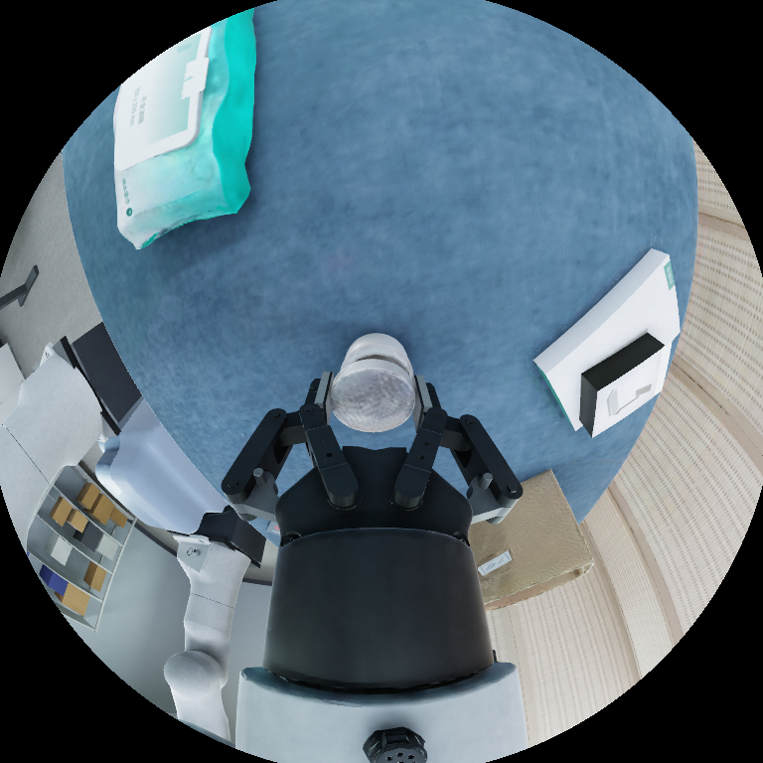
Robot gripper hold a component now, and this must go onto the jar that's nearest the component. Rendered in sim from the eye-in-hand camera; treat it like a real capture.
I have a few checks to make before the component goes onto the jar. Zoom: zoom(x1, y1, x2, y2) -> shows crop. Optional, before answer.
zoom(310, 280, 460, 430)
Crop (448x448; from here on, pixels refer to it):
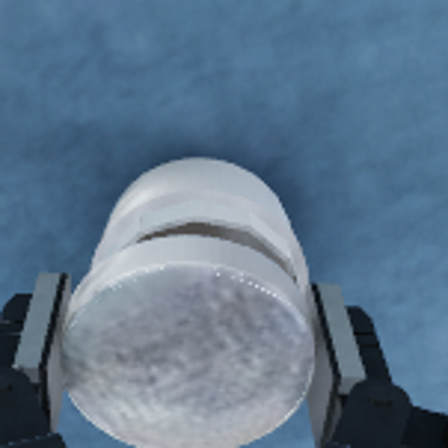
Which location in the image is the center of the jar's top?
(199,308)
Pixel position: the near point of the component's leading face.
(186,232)
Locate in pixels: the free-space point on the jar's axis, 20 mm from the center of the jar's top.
(199,360)
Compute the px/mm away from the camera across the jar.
3.4
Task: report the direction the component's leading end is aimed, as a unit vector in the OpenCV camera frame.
[-0.02, -0.62, 0.78]
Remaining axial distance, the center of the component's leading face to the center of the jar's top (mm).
11.9 mm
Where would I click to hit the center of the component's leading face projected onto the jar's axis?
(199,338)
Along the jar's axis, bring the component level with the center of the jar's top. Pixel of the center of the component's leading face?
(187,306)
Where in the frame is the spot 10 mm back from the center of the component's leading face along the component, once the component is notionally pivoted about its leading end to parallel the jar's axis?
(187,364)
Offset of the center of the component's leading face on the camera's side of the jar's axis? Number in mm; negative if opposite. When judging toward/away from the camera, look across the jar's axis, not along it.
+0.4
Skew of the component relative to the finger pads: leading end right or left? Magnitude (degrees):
0°
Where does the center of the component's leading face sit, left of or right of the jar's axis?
Left
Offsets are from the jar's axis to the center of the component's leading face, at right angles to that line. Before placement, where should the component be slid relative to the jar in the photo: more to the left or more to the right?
It should be slid more to the right.
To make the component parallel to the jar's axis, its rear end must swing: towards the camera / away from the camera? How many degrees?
4° towards
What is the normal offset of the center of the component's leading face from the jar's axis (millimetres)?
2.7
